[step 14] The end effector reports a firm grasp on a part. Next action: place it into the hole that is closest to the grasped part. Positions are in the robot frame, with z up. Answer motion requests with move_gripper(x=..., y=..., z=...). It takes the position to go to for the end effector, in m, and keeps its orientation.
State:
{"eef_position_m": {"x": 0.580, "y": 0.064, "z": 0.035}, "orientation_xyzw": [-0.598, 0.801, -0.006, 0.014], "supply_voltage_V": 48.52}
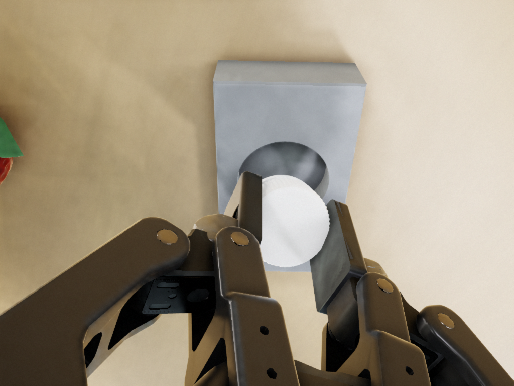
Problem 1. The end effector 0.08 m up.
move_gripper(x=0.580, y=0.064, z=0.115)
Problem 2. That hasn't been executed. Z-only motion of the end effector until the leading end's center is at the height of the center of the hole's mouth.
move_gripper(x=0.580, y=0.064, z=0.023)
